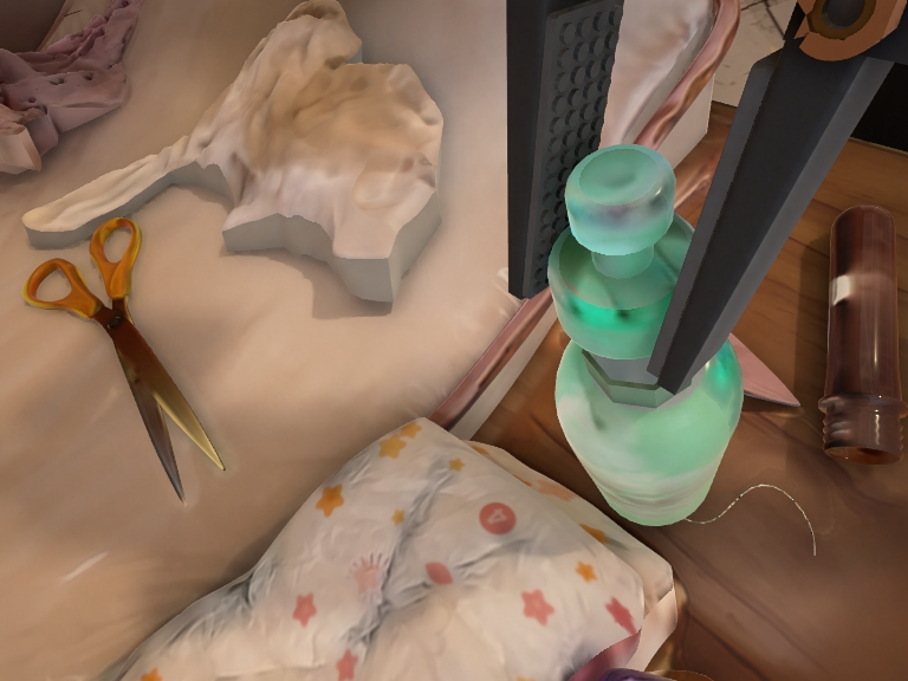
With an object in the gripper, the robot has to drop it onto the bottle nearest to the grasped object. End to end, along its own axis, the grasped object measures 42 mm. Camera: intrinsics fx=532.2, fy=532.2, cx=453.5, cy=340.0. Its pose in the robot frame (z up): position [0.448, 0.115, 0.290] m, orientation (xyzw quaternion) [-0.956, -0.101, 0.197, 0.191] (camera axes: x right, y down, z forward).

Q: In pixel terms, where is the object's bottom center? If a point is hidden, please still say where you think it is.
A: (625, 299)
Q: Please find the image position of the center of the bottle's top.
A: (638, 338)
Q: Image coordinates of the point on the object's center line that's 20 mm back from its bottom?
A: (622, 250)
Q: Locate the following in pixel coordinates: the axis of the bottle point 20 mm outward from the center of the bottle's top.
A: (634, 301)
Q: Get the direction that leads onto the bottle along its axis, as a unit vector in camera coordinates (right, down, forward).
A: [0.34, 0.40, 0.85]
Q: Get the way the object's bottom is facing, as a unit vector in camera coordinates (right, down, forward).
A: [0.30, 0.46, 0.83]
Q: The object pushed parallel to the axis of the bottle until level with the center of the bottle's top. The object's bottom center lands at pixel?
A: (626, 310)
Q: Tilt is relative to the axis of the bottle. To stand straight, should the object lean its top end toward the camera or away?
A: toward
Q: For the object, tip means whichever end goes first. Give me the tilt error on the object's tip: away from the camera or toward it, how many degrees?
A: Toward the camera, 3°
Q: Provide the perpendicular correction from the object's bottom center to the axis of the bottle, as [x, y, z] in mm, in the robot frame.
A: [4.0, -7.4, 0.0]
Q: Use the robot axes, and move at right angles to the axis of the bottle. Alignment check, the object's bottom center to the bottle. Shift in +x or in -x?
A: +x
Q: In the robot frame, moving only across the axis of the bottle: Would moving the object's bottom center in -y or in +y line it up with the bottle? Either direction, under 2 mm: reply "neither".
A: -y
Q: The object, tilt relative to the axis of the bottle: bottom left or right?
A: Left
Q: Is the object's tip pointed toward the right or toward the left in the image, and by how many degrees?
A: Toward the left, 2°
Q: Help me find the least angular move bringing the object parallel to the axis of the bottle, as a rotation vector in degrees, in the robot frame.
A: [4, -1, 0]
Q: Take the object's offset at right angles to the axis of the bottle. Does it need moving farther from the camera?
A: No.
